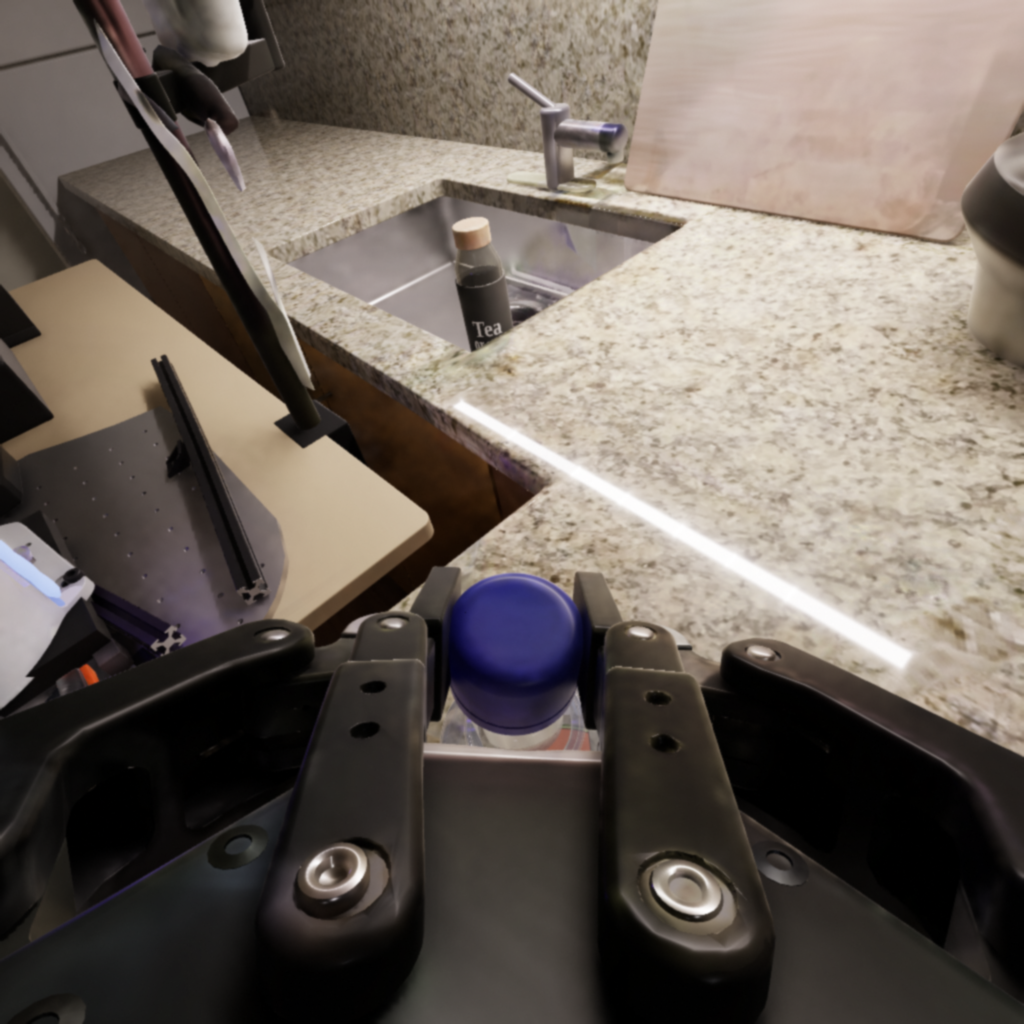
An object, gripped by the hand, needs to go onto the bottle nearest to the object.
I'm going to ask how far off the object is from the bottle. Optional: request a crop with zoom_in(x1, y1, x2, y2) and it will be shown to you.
zoom_in(350, 570, 580, 800)
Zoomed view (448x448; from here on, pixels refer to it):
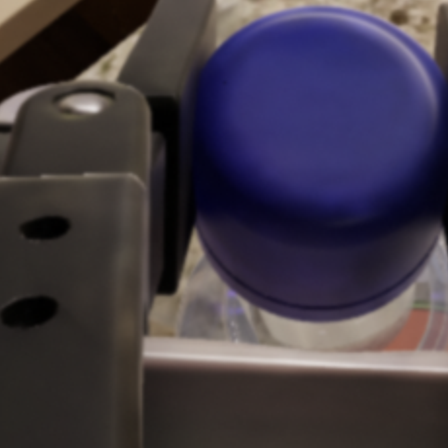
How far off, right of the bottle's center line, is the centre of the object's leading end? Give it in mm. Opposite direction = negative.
1.1
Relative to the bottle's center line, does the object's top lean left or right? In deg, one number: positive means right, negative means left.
9
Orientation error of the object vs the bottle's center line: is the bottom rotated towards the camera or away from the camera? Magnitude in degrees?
away, 3 deg
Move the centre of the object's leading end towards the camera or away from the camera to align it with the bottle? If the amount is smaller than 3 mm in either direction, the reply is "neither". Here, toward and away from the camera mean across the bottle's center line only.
neither
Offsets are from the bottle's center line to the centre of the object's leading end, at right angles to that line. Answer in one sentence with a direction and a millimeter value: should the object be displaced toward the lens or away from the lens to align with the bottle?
It should be displaced 1.9 mm toward the lens.
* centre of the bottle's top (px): (319, 232)
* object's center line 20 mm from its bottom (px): (322, 113)
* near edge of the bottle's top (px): (349, 328)
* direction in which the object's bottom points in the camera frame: [-0.02, 0.68, 0.73]
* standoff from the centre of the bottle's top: 5.0 mm
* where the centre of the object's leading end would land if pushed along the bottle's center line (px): (324, 217)
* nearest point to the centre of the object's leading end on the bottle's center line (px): (313, 214)
